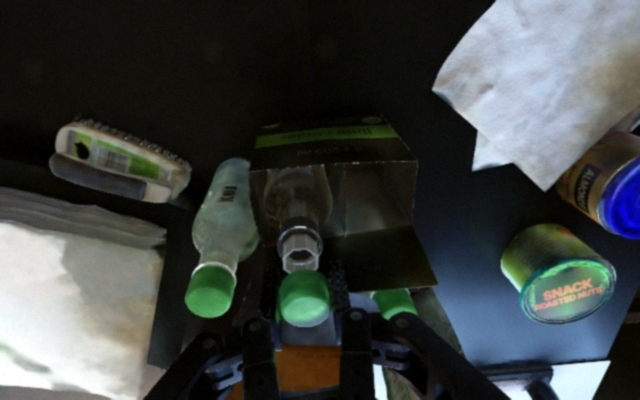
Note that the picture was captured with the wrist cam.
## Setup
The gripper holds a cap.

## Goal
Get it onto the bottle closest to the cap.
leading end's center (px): x=304, y=286
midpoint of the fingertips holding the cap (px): x=304, y=278
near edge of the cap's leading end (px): x=304, y=269
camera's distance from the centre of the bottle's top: 20.1 cm
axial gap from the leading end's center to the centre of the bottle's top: 8.6 mm
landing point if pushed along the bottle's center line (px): x=304, y=276

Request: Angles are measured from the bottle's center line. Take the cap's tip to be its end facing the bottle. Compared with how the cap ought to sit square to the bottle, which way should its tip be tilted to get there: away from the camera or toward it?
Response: Away from the camera

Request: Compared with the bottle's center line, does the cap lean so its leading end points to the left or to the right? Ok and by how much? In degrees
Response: 0°

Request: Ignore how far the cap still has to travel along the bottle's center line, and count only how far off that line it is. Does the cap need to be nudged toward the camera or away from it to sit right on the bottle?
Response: Toward it

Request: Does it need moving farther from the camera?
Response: No.
